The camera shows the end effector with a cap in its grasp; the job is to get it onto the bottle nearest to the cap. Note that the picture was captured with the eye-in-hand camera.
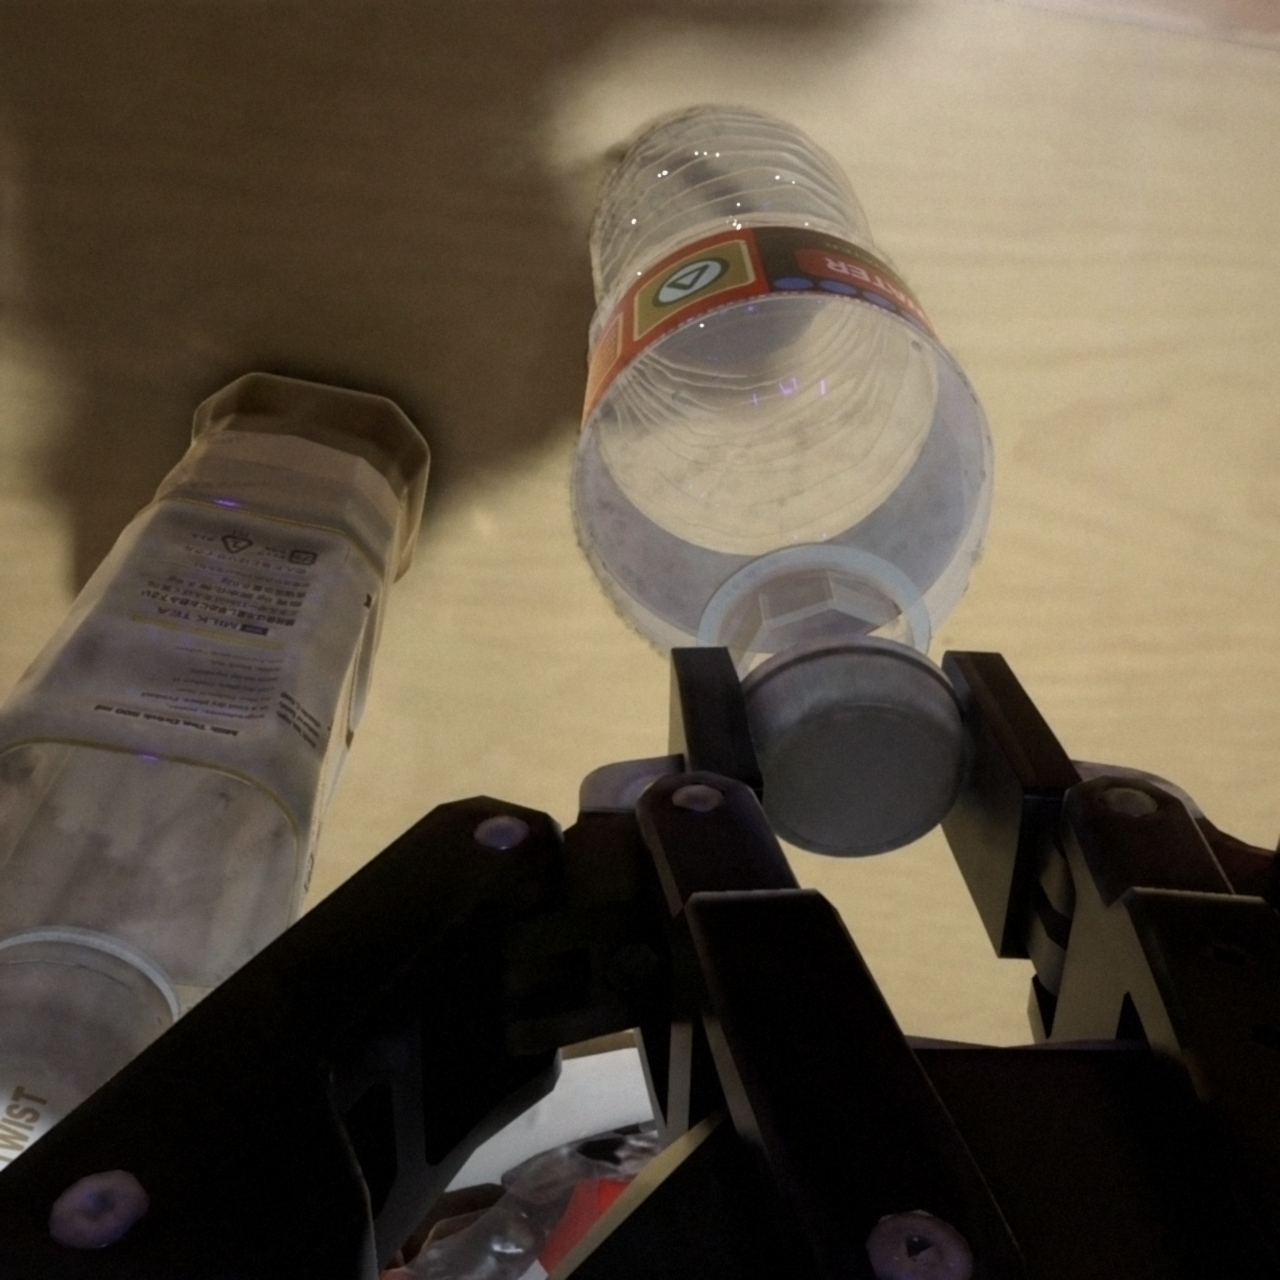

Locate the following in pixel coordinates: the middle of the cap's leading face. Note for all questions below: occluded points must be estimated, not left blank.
(839, 727)
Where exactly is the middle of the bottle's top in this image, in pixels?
(825, 679)
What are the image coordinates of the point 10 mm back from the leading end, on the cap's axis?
(851, 776)
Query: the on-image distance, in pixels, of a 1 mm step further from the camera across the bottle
6.3
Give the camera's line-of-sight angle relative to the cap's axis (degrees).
36°
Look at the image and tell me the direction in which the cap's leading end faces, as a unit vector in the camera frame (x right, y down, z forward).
[-0.01, -0.52, 0.85]
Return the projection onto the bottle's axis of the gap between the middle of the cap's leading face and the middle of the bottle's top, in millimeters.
7 mm
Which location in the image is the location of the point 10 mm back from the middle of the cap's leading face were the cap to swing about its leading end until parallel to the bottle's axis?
(851, 778)
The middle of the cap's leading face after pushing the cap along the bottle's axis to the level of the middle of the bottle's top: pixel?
(831, 692)
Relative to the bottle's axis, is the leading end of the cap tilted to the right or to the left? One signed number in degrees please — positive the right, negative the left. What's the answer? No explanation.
-1
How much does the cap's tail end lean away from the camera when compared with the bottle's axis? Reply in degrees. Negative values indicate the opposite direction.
-2
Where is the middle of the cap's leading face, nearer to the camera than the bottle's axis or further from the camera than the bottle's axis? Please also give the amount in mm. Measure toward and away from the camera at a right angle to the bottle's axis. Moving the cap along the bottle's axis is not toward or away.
further, 2 mm
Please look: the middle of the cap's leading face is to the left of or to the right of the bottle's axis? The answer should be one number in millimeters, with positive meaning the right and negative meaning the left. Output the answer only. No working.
0
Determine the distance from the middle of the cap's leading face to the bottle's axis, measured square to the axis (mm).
2 mm
